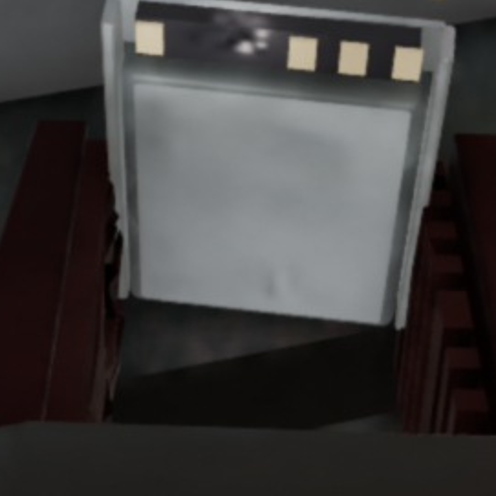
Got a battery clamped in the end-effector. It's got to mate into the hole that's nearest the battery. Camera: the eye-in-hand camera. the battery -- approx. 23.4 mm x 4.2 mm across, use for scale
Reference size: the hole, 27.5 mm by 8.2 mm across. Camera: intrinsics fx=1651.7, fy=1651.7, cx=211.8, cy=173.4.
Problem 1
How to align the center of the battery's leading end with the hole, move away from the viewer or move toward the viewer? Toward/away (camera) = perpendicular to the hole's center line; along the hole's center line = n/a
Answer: Toward
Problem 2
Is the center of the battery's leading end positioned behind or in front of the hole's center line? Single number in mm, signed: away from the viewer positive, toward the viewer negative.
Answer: 4
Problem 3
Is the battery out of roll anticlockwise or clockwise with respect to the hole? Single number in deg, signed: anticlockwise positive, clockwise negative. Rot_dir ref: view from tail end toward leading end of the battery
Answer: -20
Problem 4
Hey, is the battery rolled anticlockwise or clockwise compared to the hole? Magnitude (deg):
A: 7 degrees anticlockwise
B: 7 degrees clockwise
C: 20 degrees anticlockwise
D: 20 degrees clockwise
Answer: D
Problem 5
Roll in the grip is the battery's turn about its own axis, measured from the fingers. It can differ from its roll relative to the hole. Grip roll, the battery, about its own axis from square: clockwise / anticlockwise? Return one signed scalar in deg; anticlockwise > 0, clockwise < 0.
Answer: -6
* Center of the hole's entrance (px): (261, 394)
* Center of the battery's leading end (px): (261, 303)
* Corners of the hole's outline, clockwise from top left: (88, 385), (406, 323), (436, 403), (105, 470)
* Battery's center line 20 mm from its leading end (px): (271, 135)
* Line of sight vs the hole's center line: 33 degrees
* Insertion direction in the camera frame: [0.02, 0.65, 0.76]
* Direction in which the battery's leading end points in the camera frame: [-0.01, 0.65, 0.76]
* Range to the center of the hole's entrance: 13.7 cm
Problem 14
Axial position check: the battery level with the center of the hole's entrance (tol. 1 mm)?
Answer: No
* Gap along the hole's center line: 8 mm
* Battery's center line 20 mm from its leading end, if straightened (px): (262, 136)
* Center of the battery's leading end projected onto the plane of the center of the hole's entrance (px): (261, 356)
